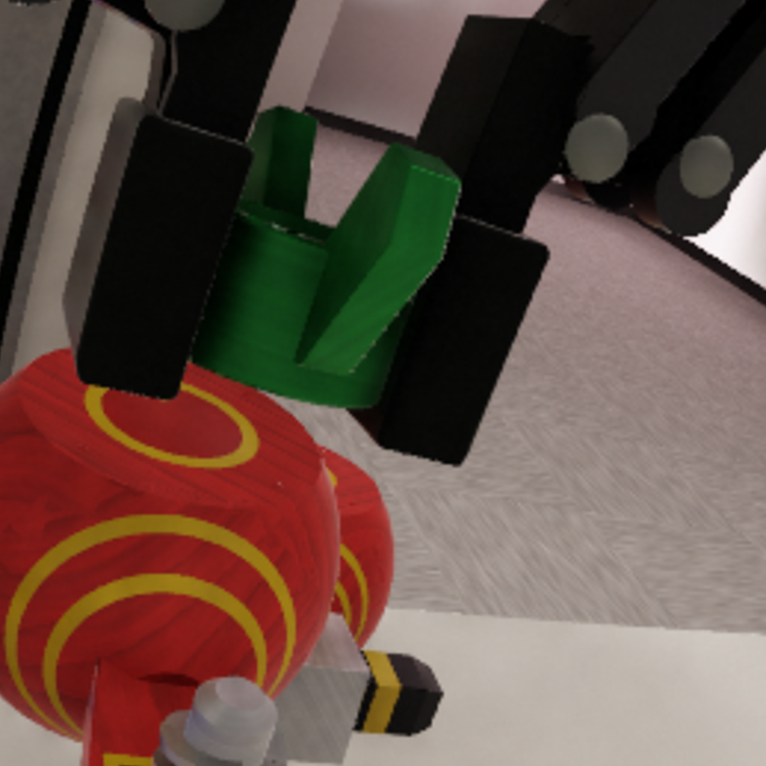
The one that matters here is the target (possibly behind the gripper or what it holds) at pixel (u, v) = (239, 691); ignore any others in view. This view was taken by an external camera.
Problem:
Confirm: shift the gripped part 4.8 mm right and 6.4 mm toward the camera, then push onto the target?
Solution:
No. Tilt the gripped part's tail end 8 degrees toward the camera, pivoting on its lower end. Then make that move, and guide it straight on.

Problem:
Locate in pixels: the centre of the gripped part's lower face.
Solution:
(268, 368)

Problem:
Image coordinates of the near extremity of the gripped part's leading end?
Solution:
(256, 393)

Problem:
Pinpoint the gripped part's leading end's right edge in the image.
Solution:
(379, 404)

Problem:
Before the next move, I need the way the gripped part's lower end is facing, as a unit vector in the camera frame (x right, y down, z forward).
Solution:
[-0.36, 0.92, 0.18]

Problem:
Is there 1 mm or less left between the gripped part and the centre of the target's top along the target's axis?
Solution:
No

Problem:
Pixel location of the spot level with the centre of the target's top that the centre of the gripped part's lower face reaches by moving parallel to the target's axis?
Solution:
(195, 633)

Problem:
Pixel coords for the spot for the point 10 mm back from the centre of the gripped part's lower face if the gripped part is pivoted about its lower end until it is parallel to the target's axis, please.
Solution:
(307, 244)
